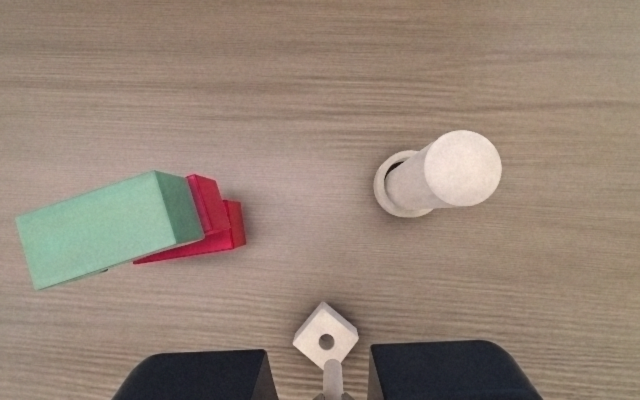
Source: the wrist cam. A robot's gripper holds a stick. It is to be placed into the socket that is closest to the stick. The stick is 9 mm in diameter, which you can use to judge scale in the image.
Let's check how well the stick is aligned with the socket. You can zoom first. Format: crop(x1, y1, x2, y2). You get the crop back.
crop(280, 280, 400, 400)
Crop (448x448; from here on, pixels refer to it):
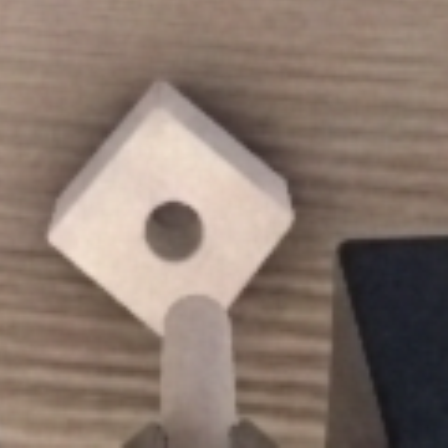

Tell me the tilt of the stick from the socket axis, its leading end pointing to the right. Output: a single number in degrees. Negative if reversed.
0

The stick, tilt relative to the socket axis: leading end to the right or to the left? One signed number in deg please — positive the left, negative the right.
0

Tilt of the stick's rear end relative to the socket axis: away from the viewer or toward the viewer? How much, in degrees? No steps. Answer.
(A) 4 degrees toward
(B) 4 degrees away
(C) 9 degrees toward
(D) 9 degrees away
D

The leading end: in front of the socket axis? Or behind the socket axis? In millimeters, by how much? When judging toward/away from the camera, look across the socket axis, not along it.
In front, 0.9 mm
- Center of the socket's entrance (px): [174, 232]
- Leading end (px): [196, 324]
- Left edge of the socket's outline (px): [144, 232]
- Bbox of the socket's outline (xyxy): [145, 202, 203, 261]
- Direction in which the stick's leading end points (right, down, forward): [0.02, -0.11, 0.99]
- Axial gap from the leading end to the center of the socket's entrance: 32.9 mm
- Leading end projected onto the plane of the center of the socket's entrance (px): [194, 227]
